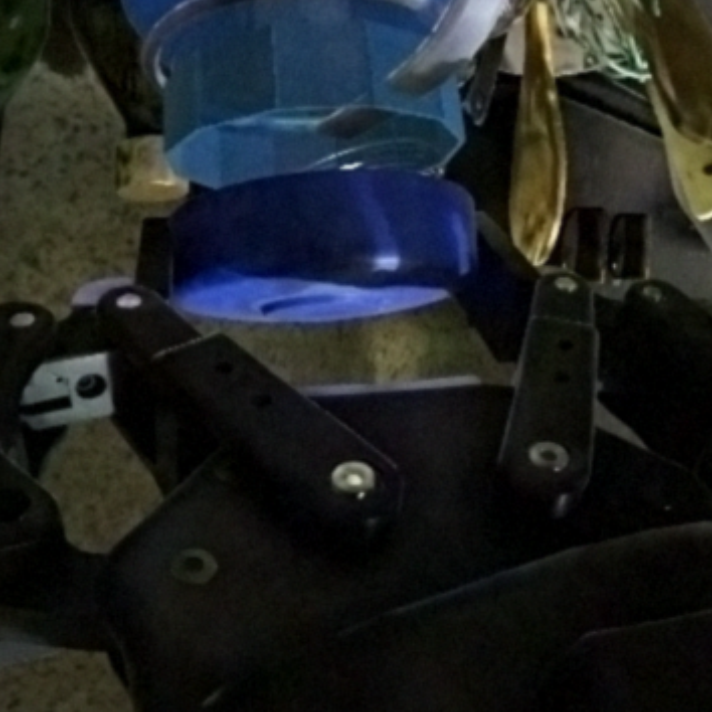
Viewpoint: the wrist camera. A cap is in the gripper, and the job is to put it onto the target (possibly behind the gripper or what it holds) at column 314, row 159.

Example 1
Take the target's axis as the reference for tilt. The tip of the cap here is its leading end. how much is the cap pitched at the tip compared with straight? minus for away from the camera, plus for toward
-5°
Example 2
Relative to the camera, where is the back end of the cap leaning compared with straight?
Toward the camera
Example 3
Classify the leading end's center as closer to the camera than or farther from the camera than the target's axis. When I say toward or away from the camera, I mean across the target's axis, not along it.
Farther
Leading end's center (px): [322, 217]
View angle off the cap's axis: 74°
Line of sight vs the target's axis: 74°
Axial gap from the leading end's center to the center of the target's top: 10.4 mm
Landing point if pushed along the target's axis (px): [319, 176]
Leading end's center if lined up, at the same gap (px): [317, 204]
